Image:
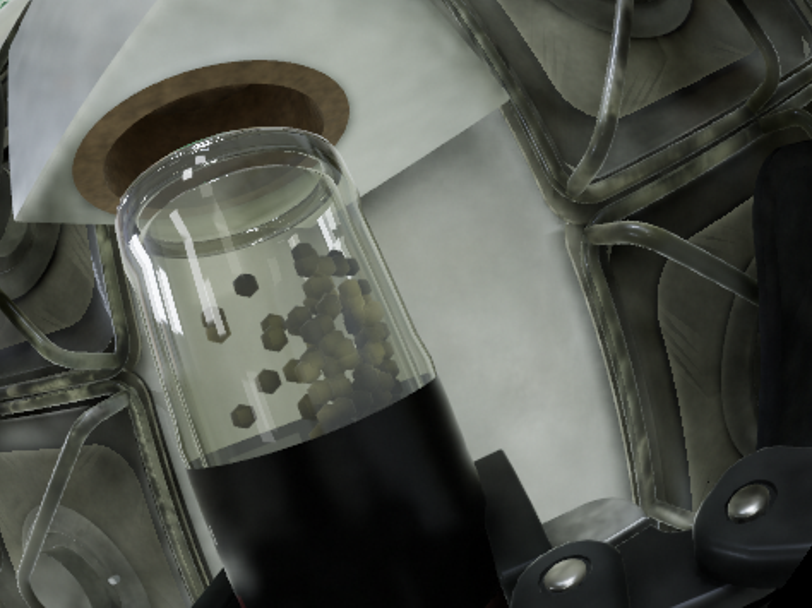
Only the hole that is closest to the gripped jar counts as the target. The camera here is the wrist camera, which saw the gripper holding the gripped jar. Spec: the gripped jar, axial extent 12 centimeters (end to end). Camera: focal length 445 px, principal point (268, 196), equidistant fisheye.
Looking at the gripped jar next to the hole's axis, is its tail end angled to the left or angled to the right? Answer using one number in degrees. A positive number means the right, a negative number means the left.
1

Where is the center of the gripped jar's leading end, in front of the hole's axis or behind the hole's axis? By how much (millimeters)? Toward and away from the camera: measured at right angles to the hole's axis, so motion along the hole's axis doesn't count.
In front, 5 mm

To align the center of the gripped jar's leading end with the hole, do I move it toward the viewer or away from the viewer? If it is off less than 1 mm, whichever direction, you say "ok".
Away

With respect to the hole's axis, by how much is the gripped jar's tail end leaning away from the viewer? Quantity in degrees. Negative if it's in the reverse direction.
-3

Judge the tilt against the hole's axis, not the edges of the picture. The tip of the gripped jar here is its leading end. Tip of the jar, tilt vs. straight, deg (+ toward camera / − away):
-3°
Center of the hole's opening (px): (218, 157)
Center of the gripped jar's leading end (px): (229, 190)
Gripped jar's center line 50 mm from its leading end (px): (326, 451)
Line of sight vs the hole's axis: 62 degrees
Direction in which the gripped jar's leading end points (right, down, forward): [-0.34, -0.85, 0.41]
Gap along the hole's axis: 10 mm
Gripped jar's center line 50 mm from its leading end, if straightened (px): (320, 450)
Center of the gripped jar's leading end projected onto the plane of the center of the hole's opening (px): (214, 146)
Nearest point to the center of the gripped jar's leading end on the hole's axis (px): (232, 200)
